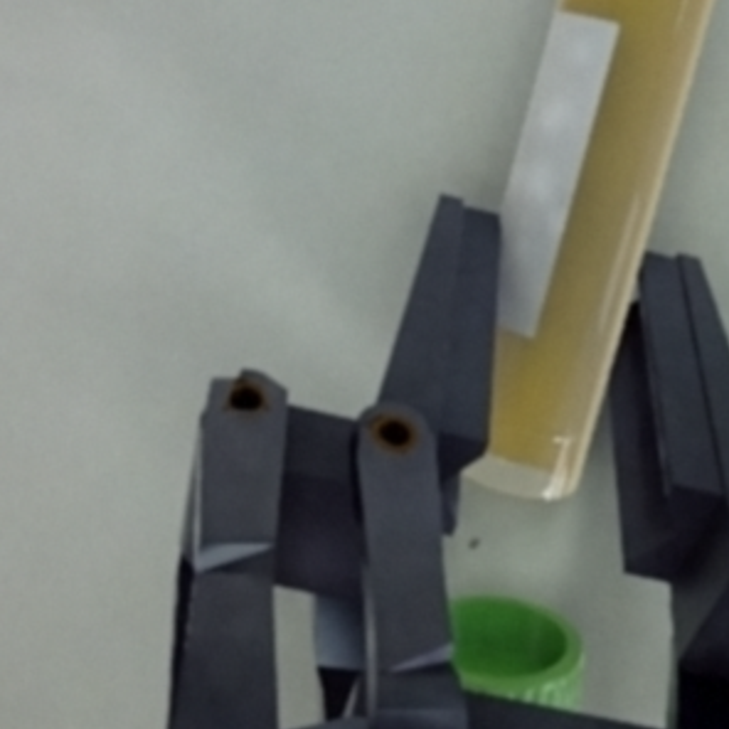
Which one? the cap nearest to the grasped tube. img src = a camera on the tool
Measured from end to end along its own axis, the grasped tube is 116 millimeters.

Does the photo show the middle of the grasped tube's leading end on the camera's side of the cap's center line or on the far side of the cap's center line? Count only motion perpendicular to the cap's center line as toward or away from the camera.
camera's side

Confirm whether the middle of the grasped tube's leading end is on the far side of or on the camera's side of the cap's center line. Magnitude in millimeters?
camera's side, 1.9 mm

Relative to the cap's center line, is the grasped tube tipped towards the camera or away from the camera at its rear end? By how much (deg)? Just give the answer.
towards, 3.3°

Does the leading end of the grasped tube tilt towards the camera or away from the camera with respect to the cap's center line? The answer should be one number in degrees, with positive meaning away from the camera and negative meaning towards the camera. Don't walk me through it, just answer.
3.3

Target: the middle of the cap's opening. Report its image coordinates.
[495, 637]

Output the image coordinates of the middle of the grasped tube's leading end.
[507, 464]

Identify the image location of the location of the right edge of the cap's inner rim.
[568, 643]

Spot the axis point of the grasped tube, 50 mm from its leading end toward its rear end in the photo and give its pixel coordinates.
[576, 214]

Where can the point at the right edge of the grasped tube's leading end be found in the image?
[576, 483]

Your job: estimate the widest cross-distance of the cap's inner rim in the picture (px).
144 px

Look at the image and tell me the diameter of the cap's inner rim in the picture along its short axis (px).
74 px

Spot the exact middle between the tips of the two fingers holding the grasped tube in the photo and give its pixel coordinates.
[554, 277]

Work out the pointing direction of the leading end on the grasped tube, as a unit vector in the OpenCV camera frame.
[-0.25, 0.96, 0.10]

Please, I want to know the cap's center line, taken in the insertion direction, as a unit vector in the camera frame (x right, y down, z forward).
[-0.06, 1.00, 0.03]

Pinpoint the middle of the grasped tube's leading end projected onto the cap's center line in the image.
[506, 461]

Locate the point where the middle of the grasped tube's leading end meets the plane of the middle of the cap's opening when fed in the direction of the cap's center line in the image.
[495, 642]
